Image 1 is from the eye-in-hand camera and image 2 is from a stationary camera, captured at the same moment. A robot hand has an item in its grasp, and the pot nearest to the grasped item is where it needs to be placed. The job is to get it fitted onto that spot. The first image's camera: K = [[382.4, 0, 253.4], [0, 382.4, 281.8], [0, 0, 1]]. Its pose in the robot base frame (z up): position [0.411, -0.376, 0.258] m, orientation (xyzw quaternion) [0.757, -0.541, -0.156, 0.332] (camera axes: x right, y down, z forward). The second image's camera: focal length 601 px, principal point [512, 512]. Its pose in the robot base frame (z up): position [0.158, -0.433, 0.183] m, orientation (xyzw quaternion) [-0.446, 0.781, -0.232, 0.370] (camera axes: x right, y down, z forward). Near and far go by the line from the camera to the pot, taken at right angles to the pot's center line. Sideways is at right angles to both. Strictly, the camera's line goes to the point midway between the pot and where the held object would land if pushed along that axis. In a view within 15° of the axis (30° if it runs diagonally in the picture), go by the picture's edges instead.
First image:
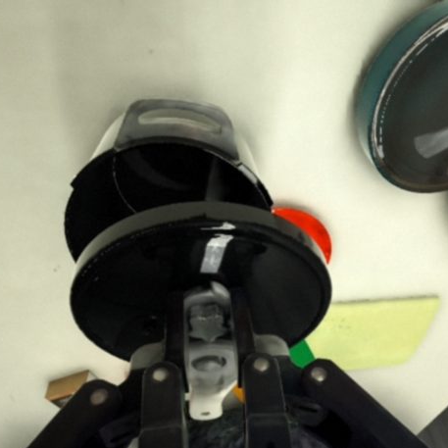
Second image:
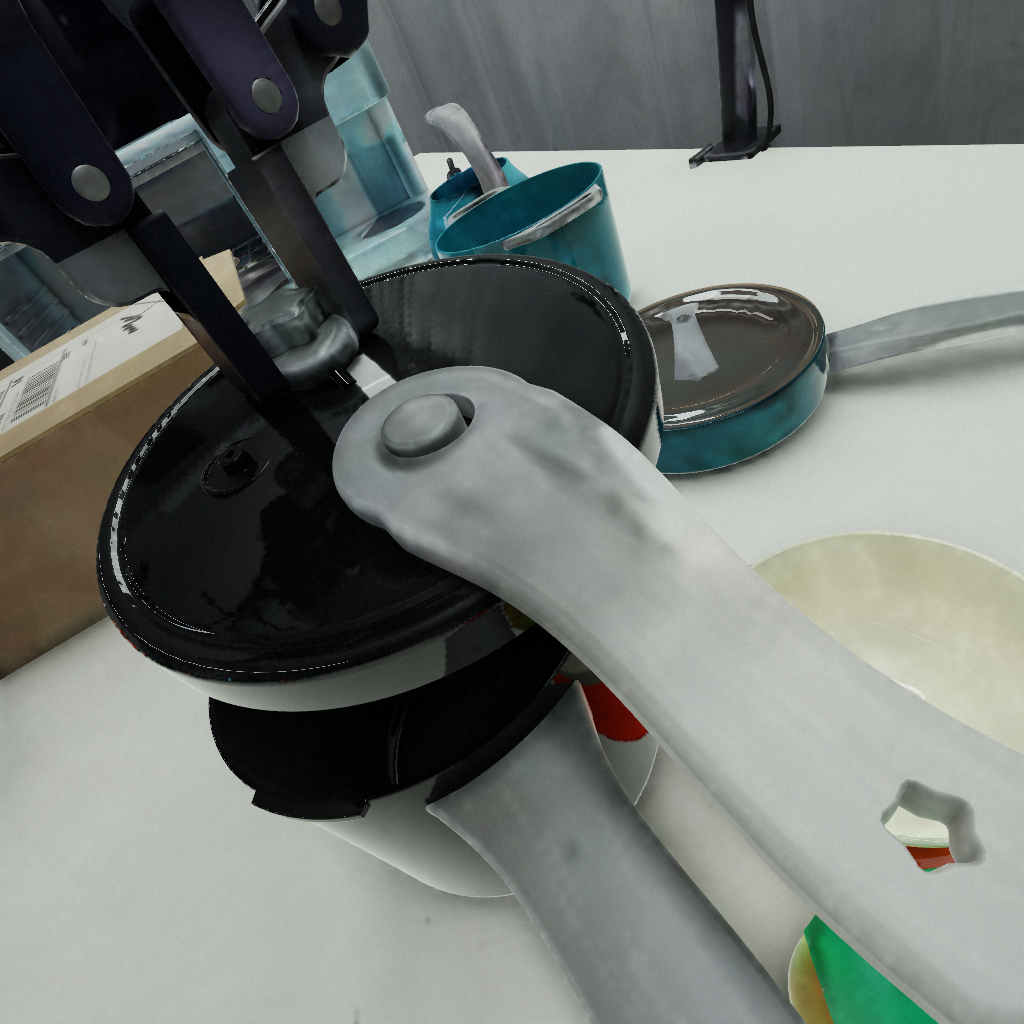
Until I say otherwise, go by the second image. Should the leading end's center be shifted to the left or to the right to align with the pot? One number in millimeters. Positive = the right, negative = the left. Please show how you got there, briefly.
Leading end at [385, 447], pot at [396, 583]
Gap along the axis ≈ 36.7 mm
Pushed straight on, it lands at [455, 552]
Its miss has a component of 65.7 px to the right
Scale that way ≈ 3.83 px/mm
Offset = 65.7 / 3.83 = 17.2 mm
Final answer: -17.2
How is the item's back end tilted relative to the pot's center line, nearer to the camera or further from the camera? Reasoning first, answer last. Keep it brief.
If it were straight, the item would be seen about 63° from end-on
It's seen about 54° from end-on
Its back end leans 63 - 54 = 9° nearer to the camera, so its leading end points further from the camera
Final answer: Nearer
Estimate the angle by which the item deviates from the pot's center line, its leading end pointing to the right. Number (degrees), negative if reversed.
-1
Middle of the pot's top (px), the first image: [174, 243]
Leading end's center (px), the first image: [206, 296]
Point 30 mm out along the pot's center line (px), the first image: [172, 279]
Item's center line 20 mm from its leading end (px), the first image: [207, 330]
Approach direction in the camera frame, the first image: [-0.12, -0.67, 0.73]
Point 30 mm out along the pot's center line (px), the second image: [333, 504]
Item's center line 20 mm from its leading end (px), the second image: [343, 377]
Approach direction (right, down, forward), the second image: [0.37, 0.69, 0.62]
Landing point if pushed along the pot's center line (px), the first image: [204, 251]
